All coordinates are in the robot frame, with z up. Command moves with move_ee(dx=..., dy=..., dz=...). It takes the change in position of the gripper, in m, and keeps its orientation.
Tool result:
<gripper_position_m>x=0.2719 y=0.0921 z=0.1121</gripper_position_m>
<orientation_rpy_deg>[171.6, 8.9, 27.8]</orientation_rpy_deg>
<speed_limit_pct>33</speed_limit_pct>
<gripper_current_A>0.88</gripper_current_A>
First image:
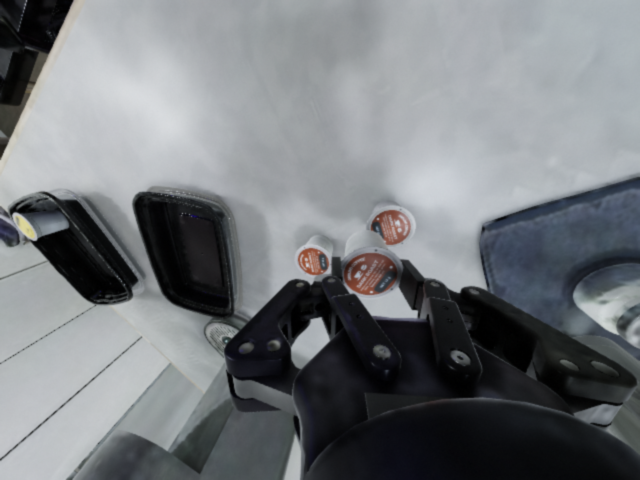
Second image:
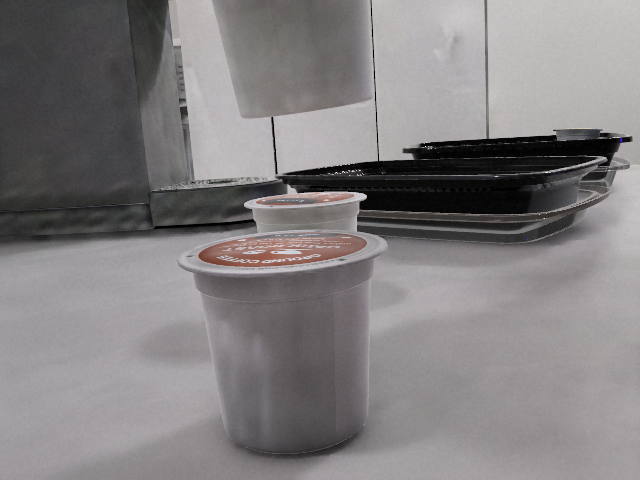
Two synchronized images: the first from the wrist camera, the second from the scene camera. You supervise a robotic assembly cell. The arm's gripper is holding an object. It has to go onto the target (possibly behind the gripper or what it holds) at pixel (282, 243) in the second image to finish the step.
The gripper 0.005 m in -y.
move_ee(dx=0.0000, dy=-0.0050, dz=0.0000)
